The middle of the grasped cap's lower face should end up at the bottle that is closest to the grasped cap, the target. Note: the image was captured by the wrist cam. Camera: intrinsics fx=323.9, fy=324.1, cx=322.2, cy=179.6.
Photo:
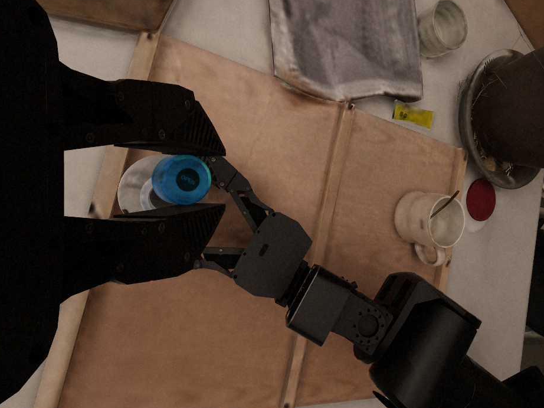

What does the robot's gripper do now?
Tilt the grasped cap's tail end 16 deg left, pivoting on its leading end. Shift the grasped cap 5.2 mm left and 12.7 mm down in the image. Then guide it straight on.
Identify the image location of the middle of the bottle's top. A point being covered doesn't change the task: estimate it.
(168, 198)
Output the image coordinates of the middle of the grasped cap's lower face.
(177, 179)
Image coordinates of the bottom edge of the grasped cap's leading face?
(177, 203)
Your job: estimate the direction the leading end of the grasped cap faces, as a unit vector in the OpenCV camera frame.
[-0.69, -0.02, 0.72]
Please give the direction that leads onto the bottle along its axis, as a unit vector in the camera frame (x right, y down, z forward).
[-0.47, -0.02, 0.88]
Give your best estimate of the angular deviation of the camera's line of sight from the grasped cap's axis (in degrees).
20 deg
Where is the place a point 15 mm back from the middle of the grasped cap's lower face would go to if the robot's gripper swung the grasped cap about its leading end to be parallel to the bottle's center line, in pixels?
(179, 179)
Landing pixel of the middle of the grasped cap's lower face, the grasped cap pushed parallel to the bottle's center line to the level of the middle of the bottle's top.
(176, 179)
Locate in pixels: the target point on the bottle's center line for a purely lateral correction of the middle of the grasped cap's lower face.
(168, 199)
